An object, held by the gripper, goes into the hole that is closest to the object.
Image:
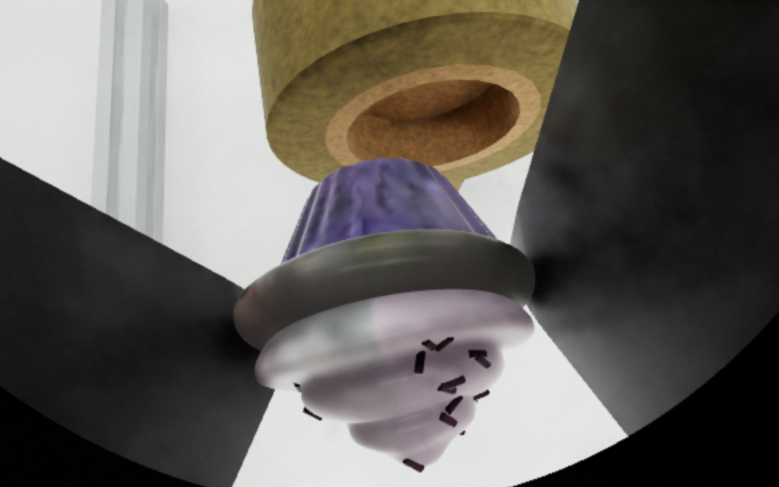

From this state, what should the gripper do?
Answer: Tilt the object's rear end 11° away from the camera, pivoting on its leading end. Shift the object 14.8 mm right and 13.8 mm away from the camera. Then push it straight in.
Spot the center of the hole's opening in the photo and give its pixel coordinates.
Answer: [433, 132]
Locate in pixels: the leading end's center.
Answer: [378, 196]
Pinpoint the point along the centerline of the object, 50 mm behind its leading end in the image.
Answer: [420, 448]
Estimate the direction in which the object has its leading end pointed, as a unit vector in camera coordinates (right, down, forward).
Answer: [-0.18, -0.91, 0.36]
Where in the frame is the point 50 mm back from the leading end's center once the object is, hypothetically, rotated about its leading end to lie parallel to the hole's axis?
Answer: [419, 443]
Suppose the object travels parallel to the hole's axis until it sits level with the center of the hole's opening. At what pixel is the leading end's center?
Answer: [365, 114]
